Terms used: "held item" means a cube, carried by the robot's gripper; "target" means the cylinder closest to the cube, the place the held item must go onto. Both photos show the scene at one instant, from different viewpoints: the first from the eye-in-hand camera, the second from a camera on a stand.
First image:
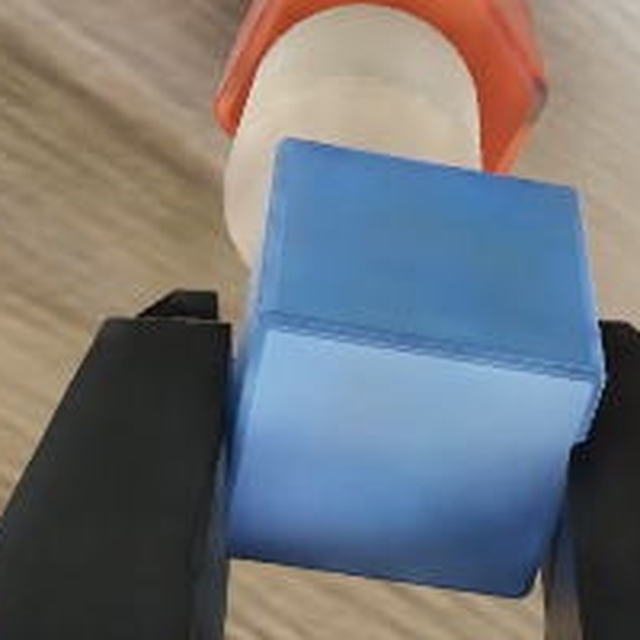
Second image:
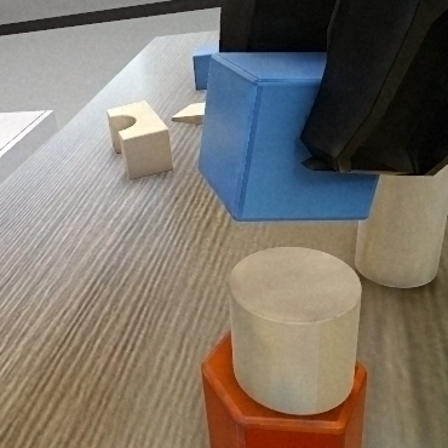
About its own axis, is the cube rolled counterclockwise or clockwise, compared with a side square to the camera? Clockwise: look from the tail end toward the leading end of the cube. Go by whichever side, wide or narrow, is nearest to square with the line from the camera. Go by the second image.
Counterclockwise
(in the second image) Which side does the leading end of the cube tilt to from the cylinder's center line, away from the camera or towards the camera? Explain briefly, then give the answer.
If it were straight, the cube would be seen about 61° from end-on
It's seen about 68° from end-on
Its tail end leans 68 - 61 = 7° away from the camera, so its leading end points towards the camera
Answer: Towards
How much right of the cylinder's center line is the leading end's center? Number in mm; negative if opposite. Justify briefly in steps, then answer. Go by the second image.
Leading end at (273, 193), cylinder at (291, 280)
Gap along the axis ≈ 21.2 mm
Pushed straight on, it lands at (275, 268)
Its miss has a component of 15.8 px left
Scale that way ≈ 4.5 px/mm
Offset = 15.8 / 4.5 = 3.5 mm
Answer: -3.5
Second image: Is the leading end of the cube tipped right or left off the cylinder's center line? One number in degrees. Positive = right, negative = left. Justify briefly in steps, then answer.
Leading end at (273, 193)
20 mm back along its center line: (290, 106)
If it were straight, that would be at (271, 109)
The difference has a component of 18.5 px right
At about 5.16 px/mm, that's 18.5 / 5.16 = 3.6 mm
Its tail end leans asin(3.6 / 20) = 10° that way, so its leading end points left
Answer: -10
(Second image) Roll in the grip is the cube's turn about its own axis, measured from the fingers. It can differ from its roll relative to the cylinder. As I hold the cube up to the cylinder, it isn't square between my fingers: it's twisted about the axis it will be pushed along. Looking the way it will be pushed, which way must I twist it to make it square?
Counterclockwise
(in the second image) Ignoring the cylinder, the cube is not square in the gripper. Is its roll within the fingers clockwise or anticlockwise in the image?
Clockwise
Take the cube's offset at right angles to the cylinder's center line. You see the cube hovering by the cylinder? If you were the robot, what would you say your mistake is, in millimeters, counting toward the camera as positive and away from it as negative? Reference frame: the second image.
-4.5 mm
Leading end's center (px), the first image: (402, 274)
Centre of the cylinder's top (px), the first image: (353, 202)
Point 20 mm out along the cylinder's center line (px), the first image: (346, 274)
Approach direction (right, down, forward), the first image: [0.00, -0.39, 0.92]
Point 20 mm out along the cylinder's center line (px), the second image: (291, 207)
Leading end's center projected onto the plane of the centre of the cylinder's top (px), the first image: (404, 197)
